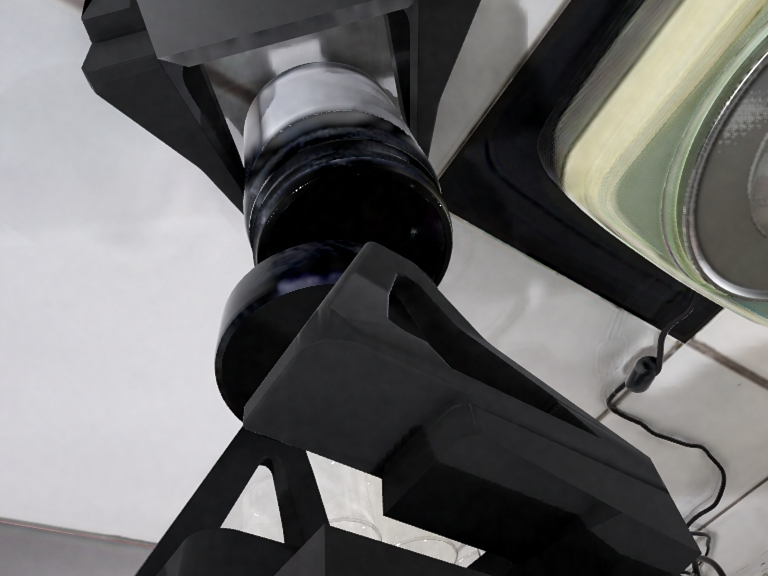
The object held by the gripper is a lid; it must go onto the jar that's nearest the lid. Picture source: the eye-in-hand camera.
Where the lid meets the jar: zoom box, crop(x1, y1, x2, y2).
crop(140, 110, 570, 540)
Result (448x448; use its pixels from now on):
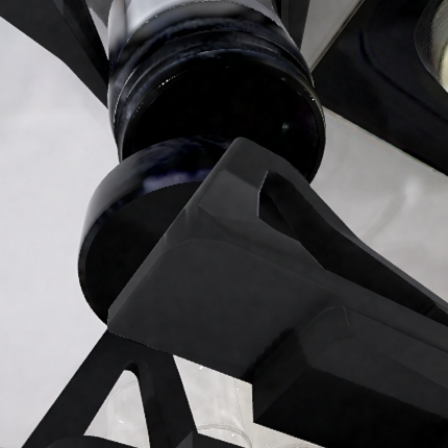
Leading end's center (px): [204, 234]
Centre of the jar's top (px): [227, 154]
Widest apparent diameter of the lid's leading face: 236 px
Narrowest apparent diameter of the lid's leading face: 179 px
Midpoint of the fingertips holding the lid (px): [194, 243]
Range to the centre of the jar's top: 17.6 cm
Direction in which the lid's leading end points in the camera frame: [-0.09, -0.58, 0.81]
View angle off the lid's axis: 40°
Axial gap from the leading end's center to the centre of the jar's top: 12 mm
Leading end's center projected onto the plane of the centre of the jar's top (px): [198, 207]
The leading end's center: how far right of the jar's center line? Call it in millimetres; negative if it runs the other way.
-11
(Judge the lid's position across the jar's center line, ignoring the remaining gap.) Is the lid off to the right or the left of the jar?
It's off to the left.
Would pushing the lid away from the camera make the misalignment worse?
Yes
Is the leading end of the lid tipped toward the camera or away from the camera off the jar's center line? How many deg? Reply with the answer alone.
Away, 1°
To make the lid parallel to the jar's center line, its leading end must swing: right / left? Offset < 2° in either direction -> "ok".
Left
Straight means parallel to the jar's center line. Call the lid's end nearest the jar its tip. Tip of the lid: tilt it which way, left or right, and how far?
6° to the left
